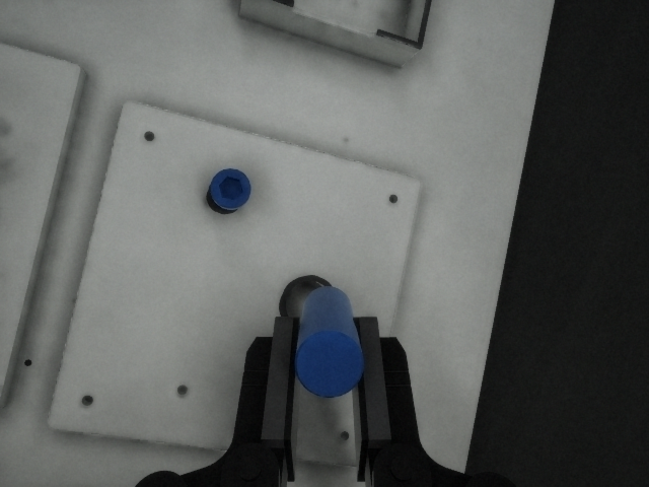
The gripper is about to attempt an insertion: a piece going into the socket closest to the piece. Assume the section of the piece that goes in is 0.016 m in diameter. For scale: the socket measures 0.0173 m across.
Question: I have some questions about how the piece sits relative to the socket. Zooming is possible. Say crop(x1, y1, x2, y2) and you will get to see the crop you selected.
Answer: crop(230, 210, 410, 390)
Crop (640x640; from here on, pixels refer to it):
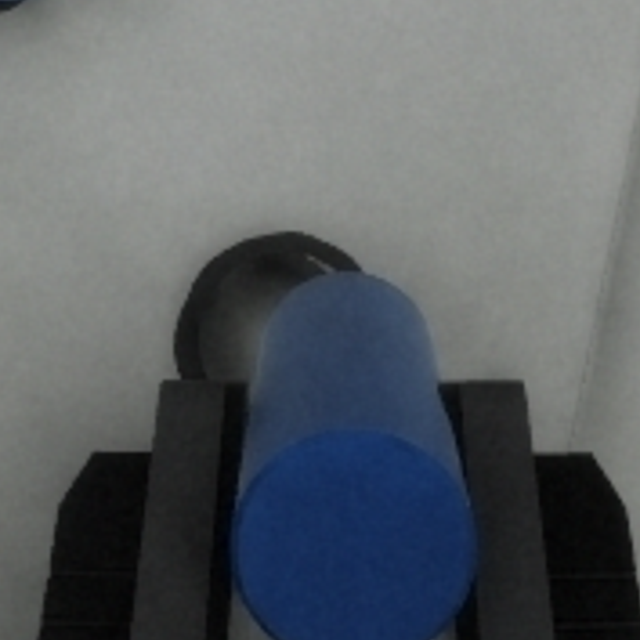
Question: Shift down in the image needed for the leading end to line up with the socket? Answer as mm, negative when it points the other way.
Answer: 0.3
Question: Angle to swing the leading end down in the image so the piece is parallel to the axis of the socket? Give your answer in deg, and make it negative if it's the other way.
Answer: 7.7
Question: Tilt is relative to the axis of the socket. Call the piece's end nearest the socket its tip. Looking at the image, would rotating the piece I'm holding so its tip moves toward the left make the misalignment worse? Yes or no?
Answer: No
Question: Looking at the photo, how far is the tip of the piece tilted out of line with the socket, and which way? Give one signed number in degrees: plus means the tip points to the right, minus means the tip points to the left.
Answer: 13.5°
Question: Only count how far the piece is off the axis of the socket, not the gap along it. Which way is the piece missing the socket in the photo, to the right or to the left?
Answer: It's missing it to the right.
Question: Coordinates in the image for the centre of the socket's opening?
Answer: (283, 337)
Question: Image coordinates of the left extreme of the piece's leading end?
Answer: (259, 352)
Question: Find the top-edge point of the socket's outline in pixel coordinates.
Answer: (283, 251)
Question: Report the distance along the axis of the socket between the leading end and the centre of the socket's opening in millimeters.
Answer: Hard to tell when looking along the axis: probably 13 to 33 mm. A side view would help.
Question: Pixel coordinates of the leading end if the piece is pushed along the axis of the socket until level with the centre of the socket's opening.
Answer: (302, 334)
